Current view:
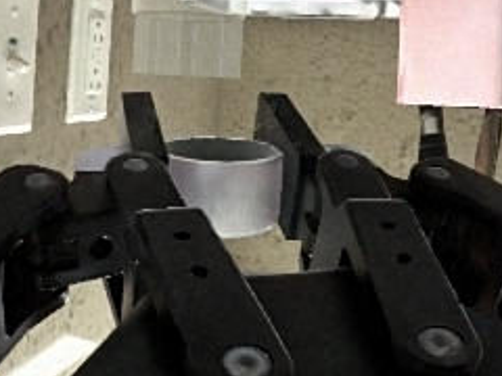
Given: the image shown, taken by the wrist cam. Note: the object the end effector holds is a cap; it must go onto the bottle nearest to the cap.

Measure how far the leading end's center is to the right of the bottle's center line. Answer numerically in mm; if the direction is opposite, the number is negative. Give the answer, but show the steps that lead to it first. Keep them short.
Leading end at (218, 148), bottle at (185, 75)
Gap along the axis ≈ 16.4 mm
Pushed straight on, it lands at (222, 77)
Its miss has a component of 37.1 px right
Scale that way ≈ 4.34 px/mm
Offset = 37.1 / 4.34 = 8.5 mm
Answer: 8.5
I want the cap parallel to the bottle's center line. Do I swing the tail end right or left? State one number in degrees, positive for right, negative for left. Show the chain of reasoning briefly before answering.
Leading end at (218, 148)
10 mm back along its center line: (215, 190)
If it were straight, that would be at (215, 191)
The difference has a component of 0.9 px right
At about 4.3 px/mm, that's 0.9 / 4.3 = 0.2 mm
Its tail end leans asin(0.2 / 10) = 1° that way, so its leading end points left
Answer: -1
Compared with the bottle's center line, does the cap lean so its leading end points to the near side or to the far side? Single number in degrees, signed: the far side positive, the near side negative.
-5
